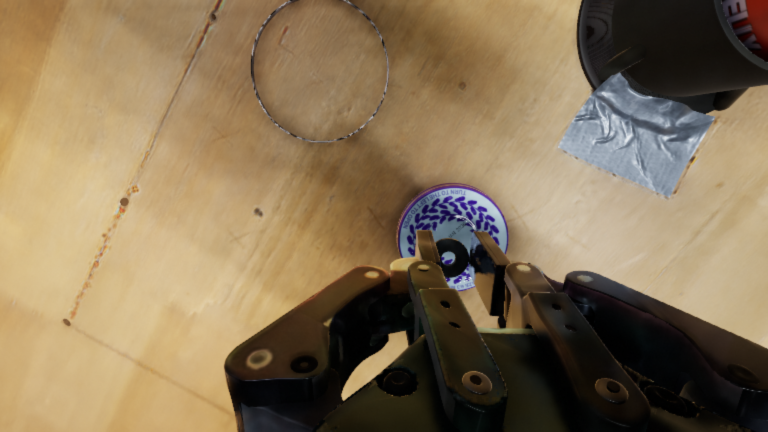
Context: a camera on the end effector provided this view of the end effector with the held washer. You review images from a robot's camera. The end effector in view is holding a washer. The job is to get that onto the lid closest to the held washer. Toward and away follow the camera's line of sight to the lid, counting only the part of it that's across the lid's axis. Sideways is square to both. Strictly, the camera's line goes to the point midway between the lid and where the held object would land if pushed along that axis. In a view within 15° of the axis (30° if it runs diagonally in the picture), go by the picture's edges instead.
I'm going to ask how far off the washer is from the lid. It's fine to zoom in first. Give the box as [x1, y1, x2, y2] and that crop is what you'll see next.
[300, 140, 510, 350]
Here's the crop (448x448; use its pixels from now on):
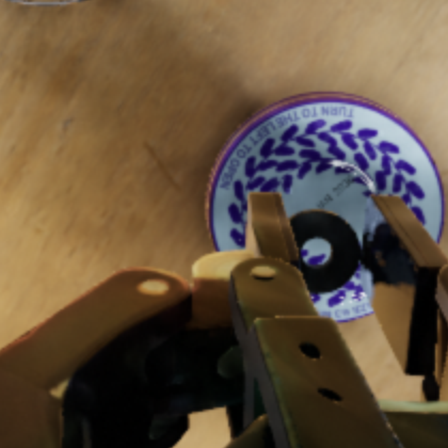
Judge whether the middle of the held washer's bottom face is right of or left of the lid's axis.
Left
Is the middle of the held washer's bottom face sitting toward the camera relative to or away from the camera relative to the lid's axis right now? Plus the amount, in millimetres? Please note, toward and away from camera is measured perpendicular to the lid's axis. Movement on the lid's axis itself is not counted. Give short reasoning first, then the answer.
Leading end at [315, 250], lid at [324, 212]
Gap along the axis ≈ 38.4 mm
Pushed straight on, it lands at [299, 206]
Its miss has a component of 15.5 px toward the camera
Scale that way ≈ 3.47 px/mm
Offset = 15.5 / 3.47 = 4.5 mm
So: 4.5 mm toward
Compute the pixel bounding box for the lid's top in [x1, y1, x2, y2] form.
[233, 123, 416, 298]
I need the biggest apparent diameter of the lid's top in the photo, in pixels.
185
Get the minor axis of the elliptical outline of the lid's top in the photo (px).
175
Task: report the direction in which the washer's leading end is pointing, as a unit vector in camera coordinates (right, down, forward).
[0.01, -0.19, 0.98]
